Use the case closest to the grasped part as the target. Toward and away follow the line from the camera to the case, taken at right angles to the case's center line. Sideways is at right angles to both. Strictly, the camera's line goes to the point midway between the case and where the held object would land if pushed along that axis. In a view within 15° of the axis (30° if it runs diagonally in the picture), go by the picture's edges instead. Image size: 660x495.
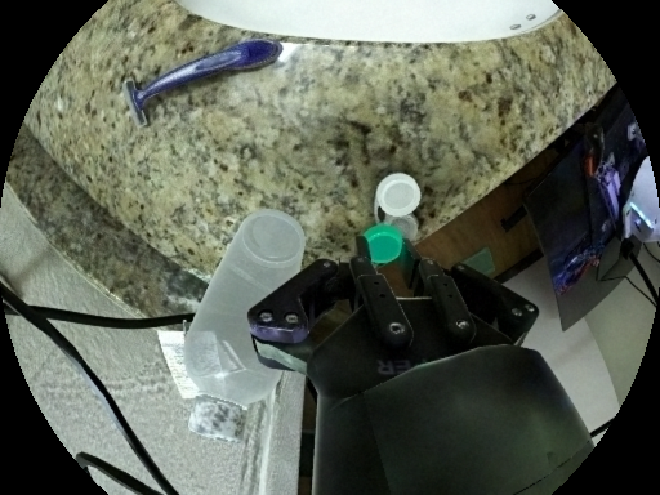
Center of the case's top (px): [401, 232]
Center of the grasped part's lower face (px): [381, 241]
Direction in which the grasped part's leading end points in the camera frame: [0.04, -0.66, 0.75]
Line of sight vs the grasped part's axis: 40.8 degrees
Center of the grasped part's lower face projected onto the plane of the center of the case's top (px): [379, 233]
